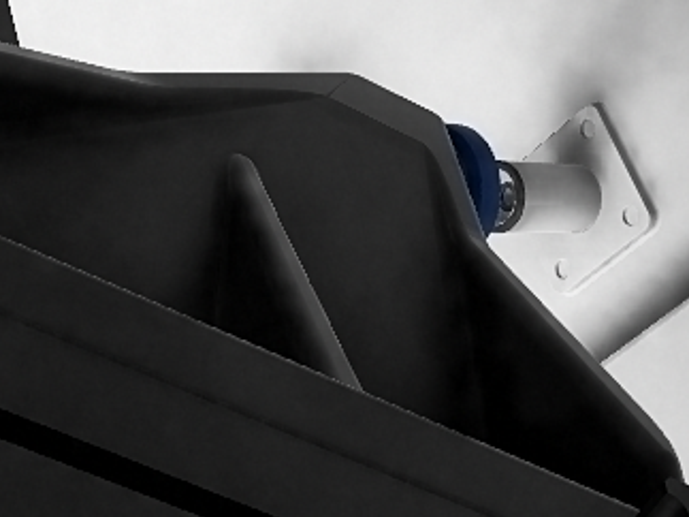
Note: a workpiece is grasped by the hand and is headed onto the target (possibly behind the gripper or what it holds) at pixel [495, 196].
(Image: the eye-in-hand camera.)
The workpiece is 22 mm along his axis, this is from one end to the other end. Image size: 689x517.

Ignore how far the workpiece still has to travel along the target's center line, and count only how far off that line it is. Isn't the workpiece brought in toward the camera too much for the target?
Yes
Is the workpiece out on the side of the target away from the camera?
No
